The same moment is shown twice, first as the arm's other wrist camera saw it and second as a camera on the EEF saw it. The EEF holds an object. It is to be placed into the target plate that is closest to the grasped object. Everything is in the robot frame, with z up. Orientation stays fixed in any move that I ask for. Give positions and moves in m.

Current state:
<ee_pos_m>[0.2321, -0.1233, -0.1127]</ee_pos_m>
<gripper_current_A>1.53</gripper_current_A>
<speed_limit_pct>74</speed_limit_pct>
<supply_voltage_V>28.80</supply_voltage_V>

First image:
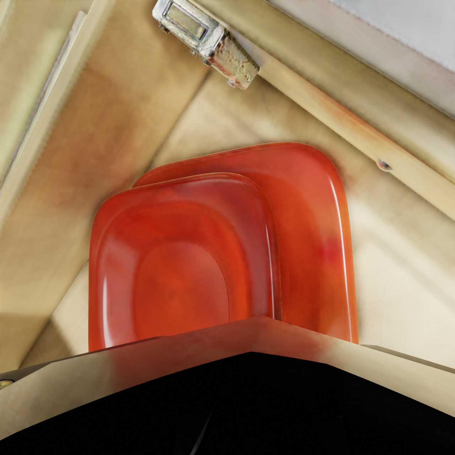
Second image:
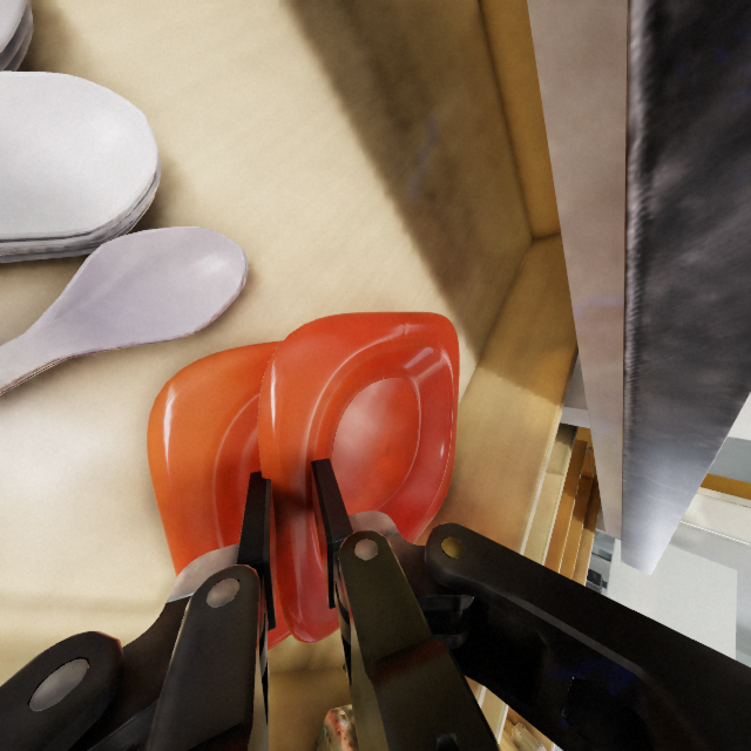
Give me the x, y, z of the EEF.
[0.2321, -0.1233, -0.1127]

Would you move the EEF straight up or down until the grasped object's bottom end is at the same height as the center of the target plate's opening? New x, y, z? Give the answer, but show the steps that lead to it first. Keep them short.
Now at [0.2321, -0.1233, -0.1127]
Move by [0.0000, 0.0000, -0.0119]
x: 0.2321 + 0.0000 = 0.2321
y: -0.1233 + 0.0000 = -0.1233
z: -0.1127 - 0.0119 = -0.1246
Answer: [0.2321, -0.1233, -0.1246]
